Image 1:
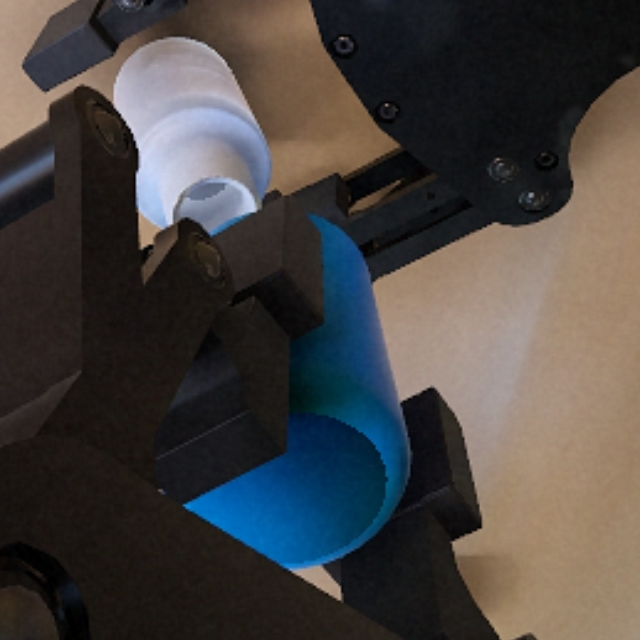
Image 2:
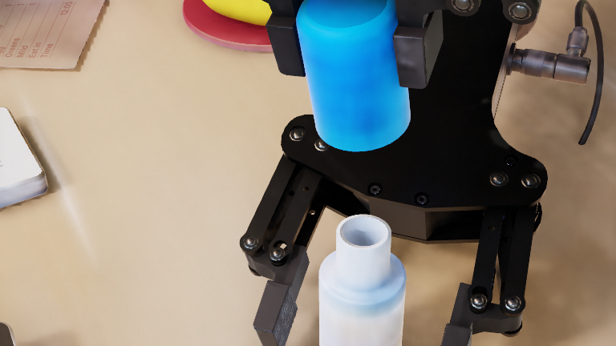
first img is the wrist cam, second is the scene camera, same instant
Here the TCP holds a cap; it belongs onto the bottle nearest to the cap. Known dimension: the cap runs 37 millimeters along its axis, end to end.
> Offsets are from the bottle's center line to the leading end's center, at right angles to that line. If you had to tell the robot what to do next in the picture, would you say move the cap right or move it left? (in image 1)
I'd say move it left.
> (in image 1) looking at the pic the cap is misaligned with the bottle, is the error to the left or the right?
to the right
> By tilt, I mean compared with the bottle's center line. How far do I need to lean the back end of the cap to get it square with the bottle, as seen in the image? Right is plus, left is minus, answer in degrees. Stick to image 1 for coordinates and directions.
9.1°
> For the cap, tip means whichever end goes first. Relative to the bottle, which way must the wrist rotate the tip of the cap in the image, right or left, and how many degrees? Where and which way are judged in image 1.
Left, 9.1 degrees
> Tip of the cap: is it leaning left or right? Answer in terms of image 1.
Right.
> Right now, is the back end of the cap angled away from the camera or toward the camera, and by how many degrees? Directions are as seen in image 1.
Toward the camera, 2.8 degrees
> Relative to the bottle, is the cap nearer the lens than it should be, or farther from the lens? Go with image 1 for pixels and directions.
Nearer
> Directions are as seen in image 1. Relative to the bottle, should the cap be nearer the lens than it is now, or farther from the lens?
Farther
